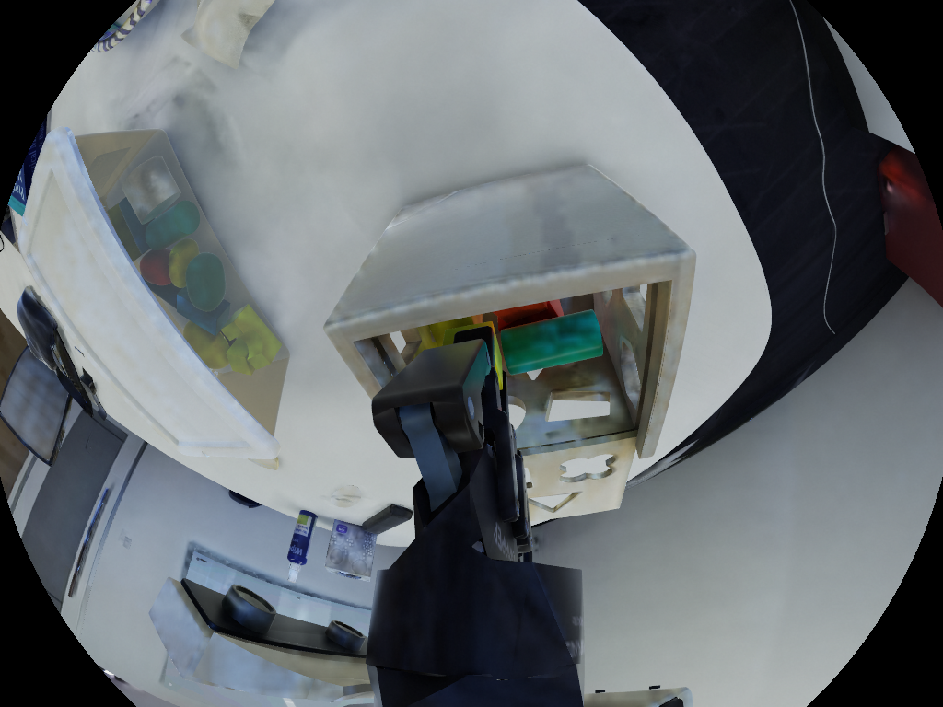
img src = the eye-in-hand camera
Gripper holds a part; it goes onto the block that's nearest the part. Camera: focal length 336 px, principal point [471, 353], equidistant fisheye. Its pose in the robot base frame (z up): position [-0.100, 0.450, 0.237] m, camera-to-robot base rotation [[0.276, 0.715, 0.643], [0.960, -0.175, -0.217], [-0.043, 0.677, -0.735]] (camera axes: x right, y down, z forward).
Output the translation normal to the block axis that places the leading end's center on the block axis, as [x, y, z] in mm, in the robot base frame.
[-1.7, -13.1, 0.0]
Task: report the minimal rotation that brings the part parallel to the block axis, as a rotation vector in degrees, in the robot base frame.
[1, 3, 0]
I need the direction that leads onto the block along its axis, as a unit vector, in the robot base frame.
[0.00, 0.00, -1.00]
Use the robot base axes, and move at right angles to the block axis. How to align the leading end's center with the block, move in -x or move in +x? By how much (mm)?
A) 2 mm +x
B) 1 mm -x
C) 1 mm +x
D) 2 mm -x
D
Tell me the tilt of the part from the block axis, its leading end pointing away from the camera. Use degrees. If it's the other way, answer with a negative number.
3
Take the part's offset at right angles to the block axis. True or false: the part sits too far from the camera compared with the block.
False
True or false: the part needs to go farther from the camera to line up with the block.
True
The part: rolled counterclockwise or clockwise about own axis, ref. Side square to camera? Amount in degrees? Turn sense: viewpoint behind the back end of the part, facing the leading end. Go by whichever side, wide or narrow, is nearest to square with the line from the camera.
counterclockwise, 17°
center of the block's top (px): [454, 335]
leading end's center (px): [474, 343]
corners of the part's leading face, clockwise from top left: [444, 329], [492, 320], [501, 357], [457, 365]
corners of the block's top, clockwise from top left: [426, 322], [470, 313], [482, 347], [441, 354]
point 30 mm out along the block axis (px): [450, 367]
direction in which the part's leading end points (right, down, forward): [0.04, -0.64, 0.77]
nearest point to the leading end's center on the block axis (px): [453, 345]
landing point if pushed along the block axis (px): [474, 333]
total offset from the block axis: 13 mm
